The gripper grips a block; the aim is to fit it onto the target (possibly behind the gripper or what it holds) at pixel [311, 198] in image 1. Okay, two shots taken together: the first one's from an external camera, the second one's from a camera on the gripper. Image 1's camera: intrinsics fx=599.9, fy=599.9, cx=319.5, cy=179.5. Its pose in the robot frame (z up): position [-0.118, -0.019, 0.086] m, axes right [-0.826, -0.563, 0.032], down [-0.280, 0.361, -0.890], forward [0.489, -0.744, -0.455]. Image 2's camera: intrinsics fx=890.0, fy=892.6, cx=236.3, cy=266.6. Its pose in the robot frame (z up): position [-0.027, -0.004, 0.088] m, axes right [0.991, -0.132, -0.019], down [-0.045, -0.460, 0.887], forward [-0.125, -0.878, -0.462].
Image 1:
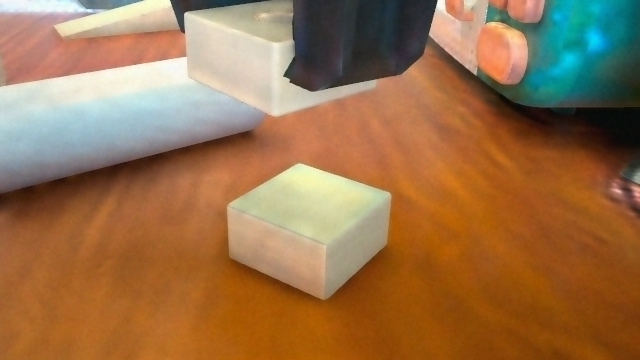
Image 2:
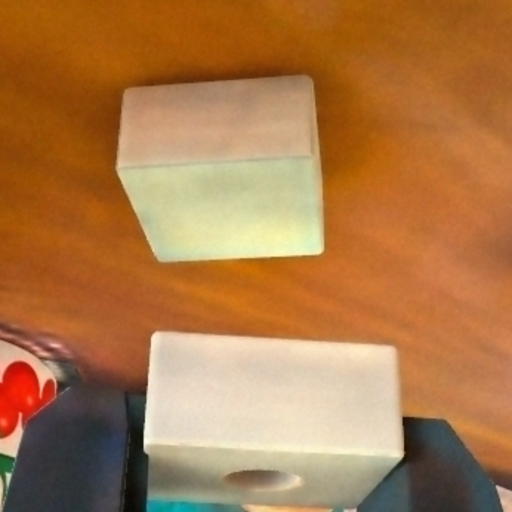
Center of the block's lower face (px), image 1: [281, 83]
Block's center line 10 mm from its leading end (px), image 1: [281, 38]
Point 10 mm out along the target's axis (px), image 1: [312, 161]
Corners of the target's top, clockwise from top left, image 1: [223, 204], [298, 161], [394, 192], [327, 245]
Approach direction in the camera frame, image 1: [-0.03, 0.89, 0.46]
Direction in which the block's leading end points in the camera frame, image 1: [-0.04, 0.89, 0.46]
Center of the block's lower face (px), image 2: [263, 377]
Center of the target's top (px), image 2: [227, 216]
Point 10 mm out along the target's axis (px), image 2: [225, 272]
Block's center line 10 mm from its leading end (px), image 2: [262, 447]
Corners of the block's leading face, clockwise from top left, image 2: [152, 328], [400, 343], [353, 416], [151, 405]
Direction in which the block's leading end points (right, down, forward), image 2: [0.03, -0.89, 0.46]
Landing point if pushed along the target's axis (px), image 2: [264, 201]
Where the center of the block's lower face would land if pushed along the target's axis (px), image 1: [281, 196]

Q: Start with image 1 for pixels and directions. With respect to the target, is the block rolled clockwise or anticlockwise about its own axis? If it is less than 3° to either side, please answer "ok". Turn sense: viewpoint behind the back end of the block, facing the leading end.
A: Clockwise

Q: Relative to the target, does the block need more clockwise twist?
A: No.

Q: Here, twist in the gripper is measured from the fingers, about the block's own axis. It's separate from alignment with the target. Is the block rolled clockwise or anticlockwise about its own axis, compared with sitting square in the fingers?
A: Anticlockwise

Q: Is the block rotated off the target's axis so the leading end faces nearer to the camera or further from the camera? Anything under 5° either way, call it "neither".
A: neither

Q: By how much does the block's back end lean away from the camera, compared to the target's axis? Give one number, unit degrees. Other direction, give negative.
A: 0

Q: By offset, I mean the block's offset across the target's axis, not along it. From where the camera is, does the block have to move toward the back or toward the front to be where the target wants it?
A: front

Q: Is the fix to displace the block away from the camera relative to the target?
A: No

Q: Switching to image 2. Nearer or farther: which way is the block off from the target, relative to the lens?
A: Nearer

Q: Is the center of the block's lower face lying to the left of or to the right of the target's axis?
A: Right

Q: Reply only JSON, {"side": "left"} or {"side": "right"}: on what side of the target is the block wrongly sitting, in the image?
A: {"side": "right"}
